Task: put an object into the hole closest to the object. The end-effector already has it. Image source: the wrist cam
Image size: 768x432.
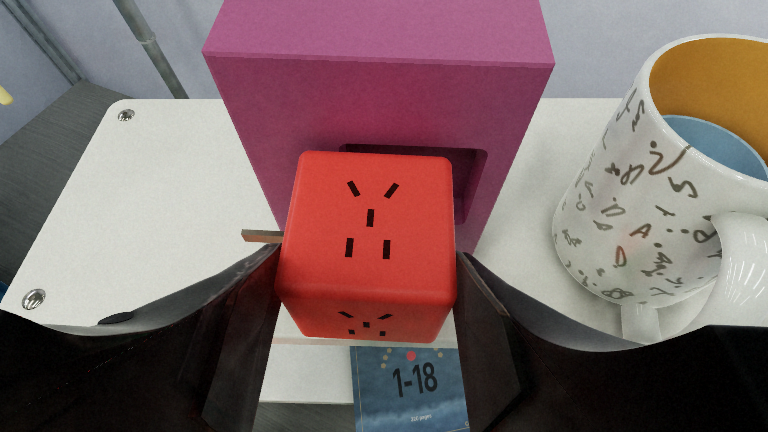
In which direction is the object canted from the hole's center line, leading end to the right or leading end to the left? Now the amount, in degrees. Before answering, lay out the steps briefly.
Leading end at (376, 191)
50 mm back along its center line: (368, 296)
If it were straight, that would be at (368, 295)
The difference has a component of 0.1 px to the right
At about 2.54 px/mm, that's 0.1 / 2.54 = 0.0 mm
Its tail end leans asin(0.0 / 50) = 0° that way
=> 0°
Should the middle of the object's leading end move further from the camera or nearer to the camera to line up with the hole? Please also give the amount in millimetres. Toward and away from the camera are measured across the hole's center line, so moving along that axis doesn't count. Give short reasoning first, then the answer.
Leading end at (376, 191), hole at (409, 189)
Gap along the axis ≈ 4.3 mm
Pushed straight in, it lands at (376, 183)
Its miss has a component of 4.6 px nearer to the camera
Scale that way ≈ 1.26 px/mm
Offset = 4.6 / 1.26 = 3.7 mm
=> Further, 3.7 mm
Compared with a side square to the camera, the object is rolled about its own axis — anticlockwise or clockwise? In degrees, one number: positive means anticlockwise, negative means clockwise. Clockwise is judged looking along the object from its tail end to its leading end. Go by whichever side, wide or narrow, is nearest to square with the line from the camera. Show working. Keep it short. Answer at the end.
Across its leading end, its midline runs from (312, 188) to (439, 194)
Square to the camera, that would run from (312, 186) to (439, 195)
So it's rolled about 2° anticlockwise
=> 2
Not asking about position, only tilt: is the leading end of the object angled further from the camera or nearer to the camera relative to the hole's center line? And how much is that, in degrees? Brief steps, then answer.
Leading end at (376, 191)
50 mm back along its center line: (368, 296)
If it were straight, that would be at (368, 295)
The difference has a component of 1.0 px further from the camera
At about 0.91 px/mm, that's 1.0 / 0.91 = 1.1 mm
Its tail end leans asin(1.1 / 50) = 1° that way, so its leading end points nearer to the camera
=> Nearer, 1°
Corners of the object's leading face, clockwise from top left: (302, 147), (449, 154), (432, 224), (320, 219)
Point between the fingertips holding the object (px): (368, 244)
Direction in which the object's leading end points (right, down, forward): [0.05, -0.86, 0.50]
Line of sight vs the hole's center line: 55°
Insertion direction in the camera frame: [0.05, -0.85, 0.52]
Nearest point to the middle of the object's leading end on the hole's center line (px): (409, 197)
